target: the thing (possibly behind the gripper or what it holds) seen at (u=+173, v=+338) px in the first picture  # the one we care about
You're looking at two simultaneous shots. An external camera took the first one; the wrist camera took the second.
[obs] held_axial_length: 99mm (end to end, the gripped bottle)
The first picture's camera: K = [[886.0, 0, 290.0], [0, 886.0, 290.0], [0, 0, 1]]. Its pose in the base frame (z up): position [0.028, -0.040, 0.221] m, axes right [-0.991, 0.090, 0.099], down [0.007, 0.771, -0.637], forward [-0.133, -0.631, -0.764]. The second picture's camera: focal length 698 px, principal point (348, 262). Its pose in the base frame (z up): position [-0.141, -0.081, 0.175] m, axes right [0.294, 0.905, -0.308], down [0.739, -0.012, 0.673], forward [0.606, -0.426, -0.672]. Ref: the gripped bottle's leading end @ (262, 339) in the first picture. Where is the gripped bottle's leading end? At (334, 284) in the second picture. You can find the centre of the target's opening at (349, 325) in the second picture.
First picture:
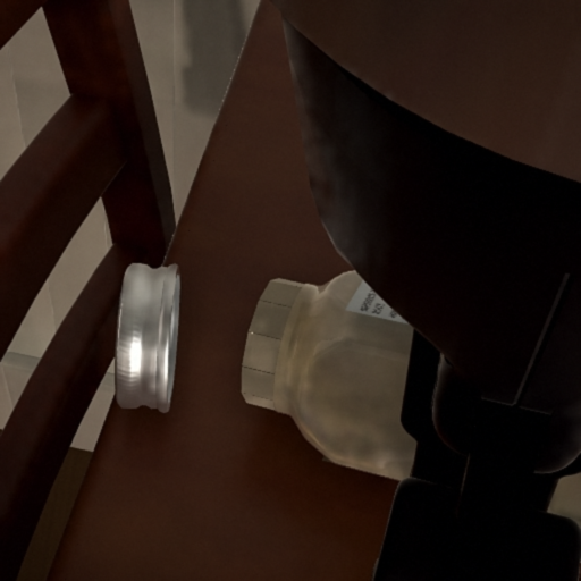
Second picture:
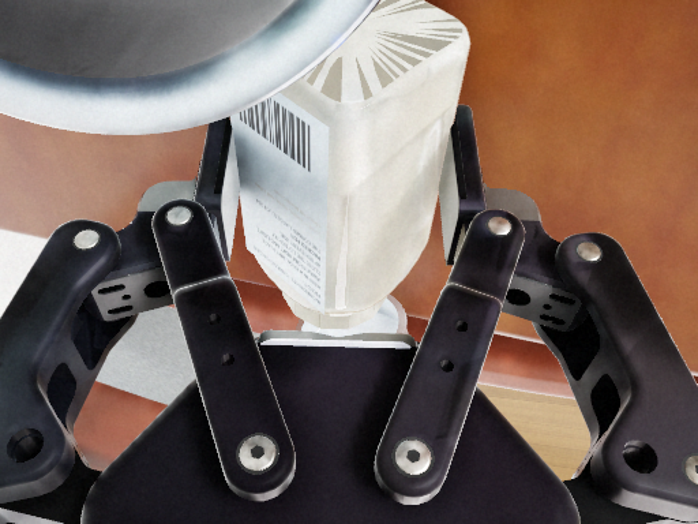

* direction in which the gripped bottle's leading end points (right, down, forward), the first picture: [-0.95, -0.21, 0.22]
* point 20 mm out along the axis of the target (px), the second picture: (337, 286)
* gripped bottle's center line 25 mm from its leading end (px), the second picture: (337, 237)
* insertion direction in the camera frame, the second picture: [0.21, 0.74, 0.64]
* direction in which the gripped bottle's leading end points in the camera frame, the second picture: [-0.04, 0.60, 0.80]
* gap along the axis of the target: 24.5 mm
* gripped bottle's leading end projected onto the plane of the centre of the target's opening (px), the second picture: (350, 334)
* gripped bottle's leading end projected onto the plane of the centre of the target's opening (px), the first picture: (173, 334)
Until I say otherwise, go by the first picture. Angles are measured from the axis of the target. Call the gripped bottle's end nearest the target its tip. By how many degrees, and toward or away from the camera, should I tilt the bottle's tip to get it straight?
16 degrees, toward the camera.
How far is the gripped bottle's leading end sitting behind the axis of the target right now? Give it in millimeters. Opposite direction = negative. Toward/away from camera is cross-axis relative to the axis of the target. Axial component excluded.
-4.0
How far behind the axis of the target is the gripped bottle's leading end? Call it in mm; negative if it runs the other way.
-4.0
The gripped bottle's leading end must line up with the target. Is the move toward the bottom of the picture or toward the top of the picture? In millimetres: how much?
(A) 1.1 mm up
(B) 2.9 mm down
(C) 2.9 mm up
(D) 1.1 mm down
D
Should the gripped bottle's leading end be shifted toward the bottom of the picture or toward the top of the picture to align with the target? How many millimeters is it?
1.1 mm down
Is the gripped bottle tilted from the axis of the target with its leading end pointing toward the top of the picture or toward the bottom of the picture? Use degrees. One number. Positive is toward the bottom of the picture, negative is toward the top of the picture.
-9
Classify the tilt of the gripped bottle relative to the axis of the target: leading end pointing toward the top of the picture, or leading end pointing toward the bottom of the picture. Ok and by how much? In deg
9° up
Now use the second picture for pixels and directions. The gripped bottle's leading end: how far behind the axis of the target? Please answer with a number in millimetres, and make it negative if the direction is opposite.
-4.1
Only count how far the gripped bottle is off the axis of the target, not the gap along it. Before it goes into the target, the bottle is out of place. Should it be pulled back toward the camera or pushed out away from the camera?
Pushed out
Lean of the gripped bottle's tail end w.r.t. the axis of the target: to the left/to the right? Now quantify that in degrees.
11° right
